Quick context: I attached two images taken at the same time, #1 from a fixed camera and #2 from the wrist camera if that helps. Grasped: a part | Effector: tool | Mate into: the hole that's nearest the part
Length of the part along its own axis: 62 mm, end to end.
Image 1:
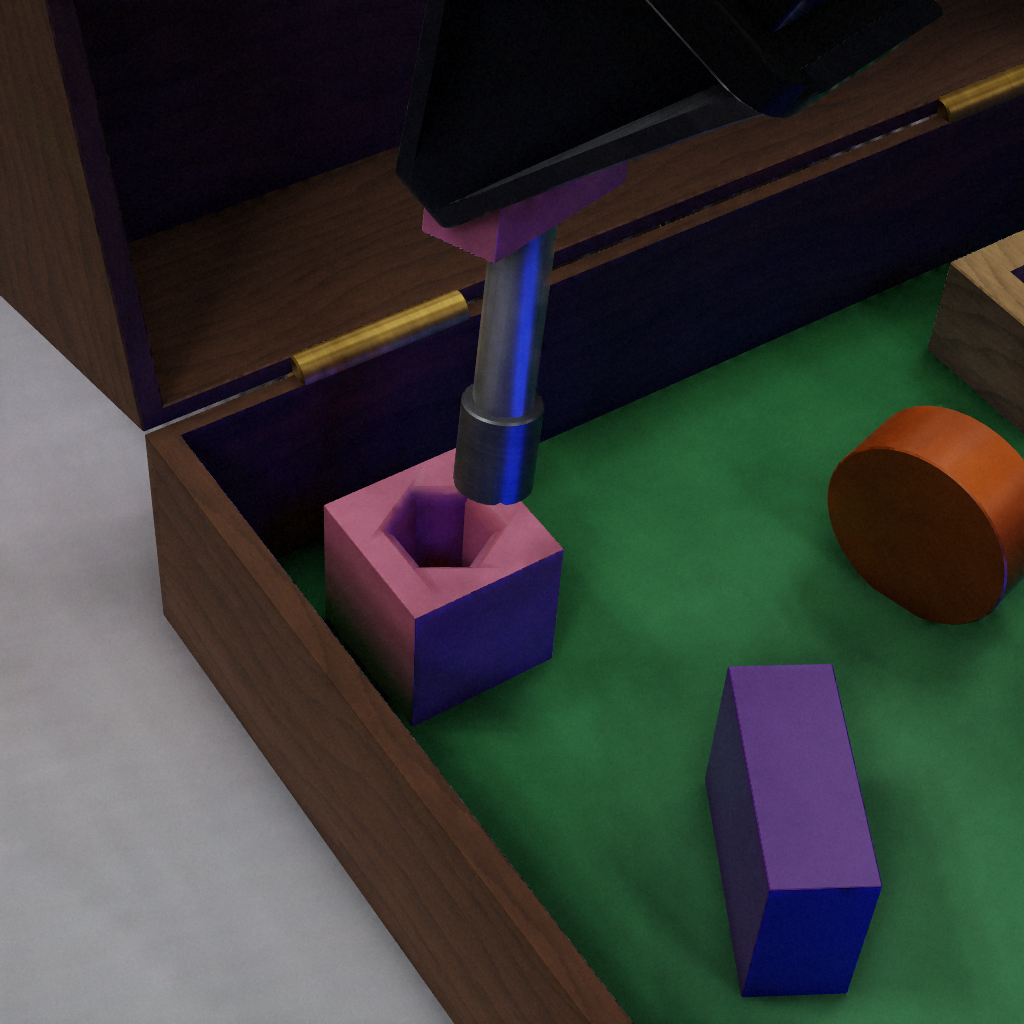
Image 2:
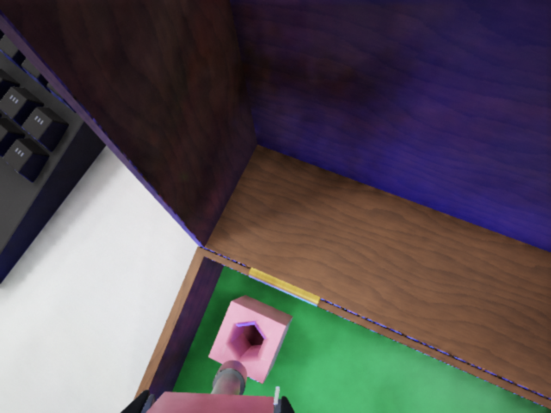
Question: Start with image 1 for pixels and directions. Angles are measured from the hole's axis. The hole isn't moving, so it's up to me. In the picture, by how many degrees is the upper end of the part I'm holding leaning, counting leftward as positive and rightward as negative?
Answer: -3°
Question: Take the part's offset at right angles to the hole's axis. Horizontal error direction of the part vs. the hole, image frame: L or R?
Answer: R
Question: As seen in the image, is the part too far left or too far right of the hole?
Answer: Too far right
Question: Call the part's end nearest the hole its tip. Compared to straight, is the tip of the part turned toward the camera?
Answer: Yes
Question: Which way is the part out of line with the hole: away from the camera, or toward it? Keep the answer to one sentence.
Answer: It is out of line toward the camera.
